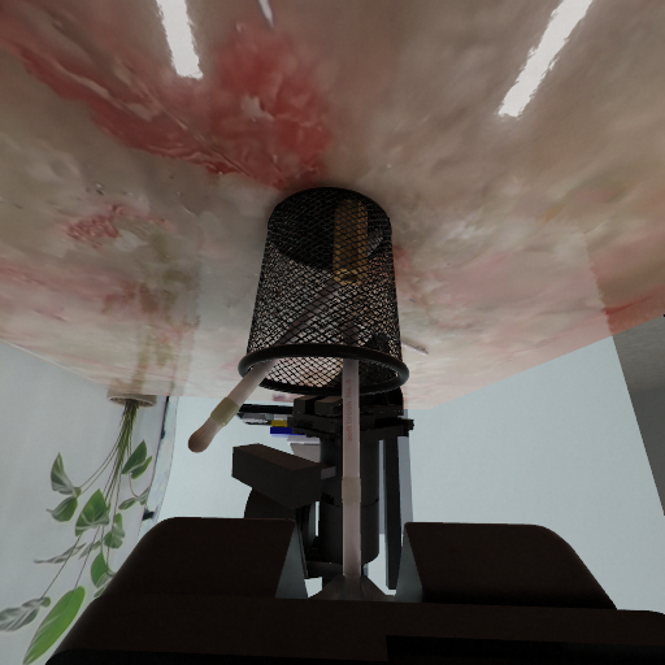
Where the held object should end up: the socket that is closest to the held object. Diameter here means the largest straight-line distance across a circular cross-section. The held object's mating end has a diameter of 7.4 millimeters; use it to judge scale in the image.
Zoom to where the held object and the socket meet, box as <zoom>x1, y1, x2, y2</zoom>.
<zoom>290, 230, 440, 380</zoom>
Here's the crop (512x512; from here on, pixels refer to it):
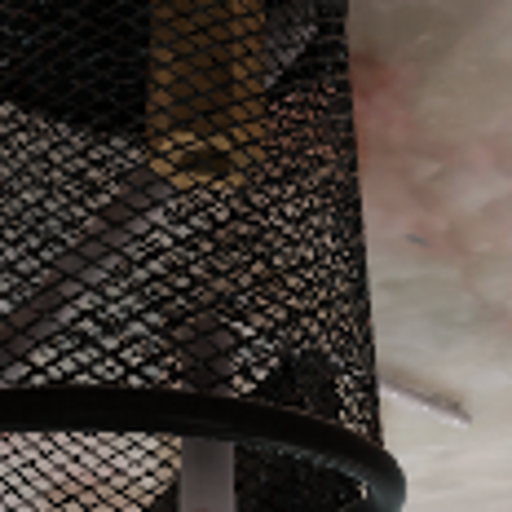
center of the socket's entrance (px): x=205, y=161
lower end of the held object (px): x=206, y=316
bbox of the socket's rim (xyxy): [177, 146, 233, 175]
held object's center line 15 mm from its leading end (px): x=206, y=420
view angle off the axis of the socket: 59°
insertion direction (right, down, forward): [0.03, -0.93, 0.37]
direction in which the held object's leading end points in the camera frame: [0.01, -0.96, 0.28]
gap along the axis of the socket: 28 mm
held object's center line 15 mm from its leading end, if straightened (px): x=204, y=417
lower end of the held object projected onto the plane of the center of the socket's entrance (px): x=208, y=144

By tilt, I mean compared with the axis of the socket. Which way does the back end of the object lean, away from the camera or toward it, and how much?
Away from the camera, 6 degrees.

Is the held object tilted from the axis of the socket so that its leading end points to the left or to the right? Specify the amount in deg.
left, 1°

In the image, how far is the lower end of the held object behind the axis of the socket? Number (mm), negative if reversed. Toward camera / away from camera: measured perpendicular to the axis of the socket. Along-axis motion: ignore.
-5
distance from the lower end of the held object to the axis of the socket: 5 mm
